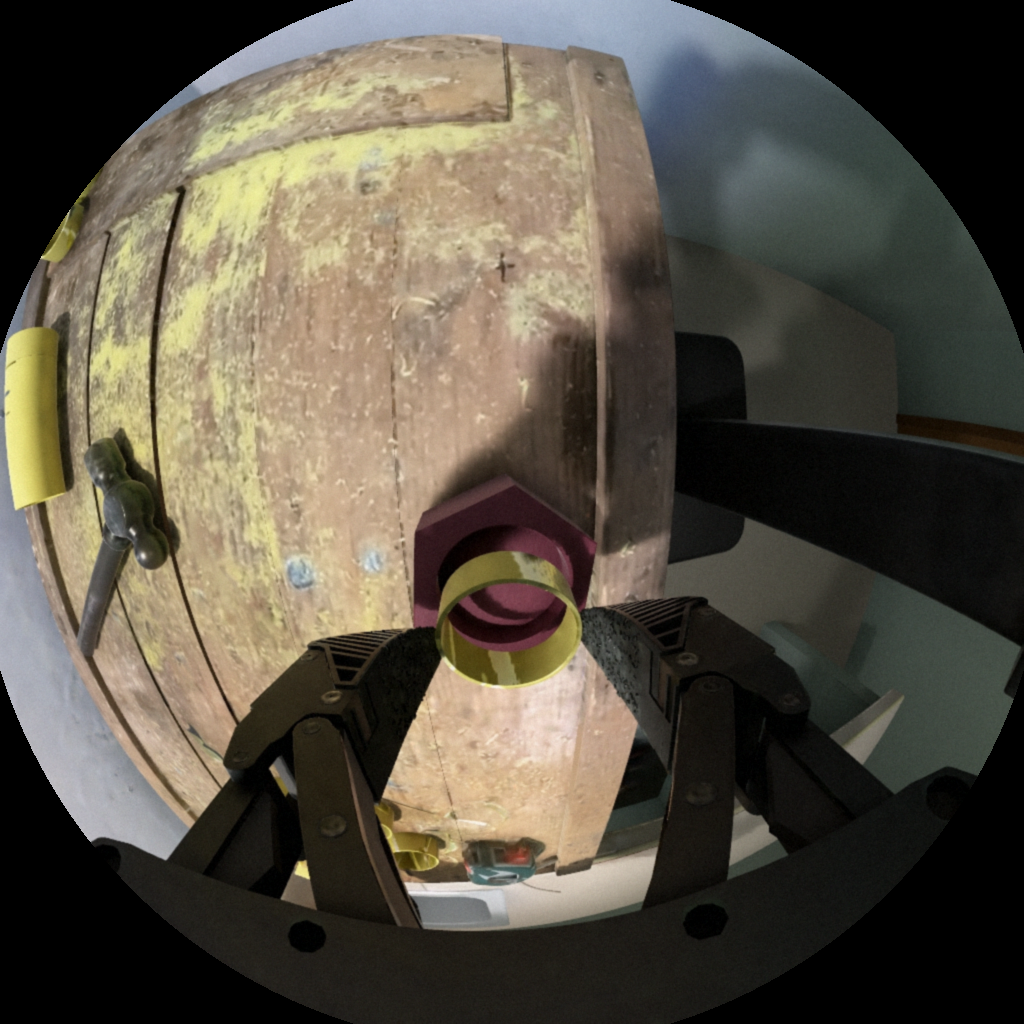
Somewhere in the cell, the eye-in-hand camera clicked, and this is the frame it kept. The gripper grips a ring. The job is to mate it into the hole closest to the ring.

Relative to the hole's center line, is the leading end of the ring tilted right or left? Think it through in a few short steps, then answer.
Leading end at (507, 607)
20 mm back along its center line: (509, 640)
If it were straight, that would be at (514, 633)
The difference has a component of 5.9 px left
At about 2.88 px/mm, that's 5.9 / 2.88 = 2.0 mm
Its back end leans asin(2.0 / 20) = 6° that way, so its leading end points right
So: Right
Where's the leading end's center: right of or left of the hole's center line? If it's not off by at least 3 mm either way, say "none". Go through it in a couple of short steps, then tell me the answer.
Leading end at (507, 607), hole at (504, 588)
Gap along the axis ≈ 12.2 mm
Pushed straight in, it lands at (503, 593)
Its miss has a component of 2.0 px left
Scale that way ≈ 2.37 px/mm
Offset = 2.0 / 2.37 = 0.8 mm
So: none
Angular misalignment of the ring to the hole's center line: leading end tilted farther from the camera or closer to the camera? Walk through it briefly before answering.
If it were straight, the ring would be seen about 29° from end-on
It's seen about 36° from end-on
Its back end leans 36 - 29 = 7° farther from the camera, so its leading end points closer to the camera
So: Closer
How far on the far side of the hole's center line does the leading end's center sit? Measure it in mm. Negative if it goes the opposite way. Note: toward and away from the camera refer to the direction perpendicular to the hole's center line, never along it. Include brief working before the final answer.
Leading end at (507, 607), hole at (504, 588)
Gap along the axis ≈ 12.2 mm
Pushed straight in, it lands at (503, 593)
Its miss has a component of 4.5 px farther from the camera
Scale that way ≈ 2.1 px/mm
Offset = 4.5 / 2.1 = 2.1 mm
So: 2.1
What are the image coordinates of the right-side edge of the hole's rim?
(568, 570)
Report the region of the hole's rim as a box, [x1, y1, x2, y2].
[436, 525, 569, 643]
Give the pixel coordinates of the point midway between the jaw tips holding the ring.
(508, 616)
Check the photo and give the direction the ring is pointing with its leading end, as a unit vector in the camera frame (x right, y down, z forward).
[-0.06, -0.37, 0.93]
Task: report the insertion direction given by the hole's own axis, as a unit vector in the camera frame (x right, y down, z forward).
[-0.14, -0.24, 0.96]
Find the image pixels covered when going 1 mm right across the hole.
2.4
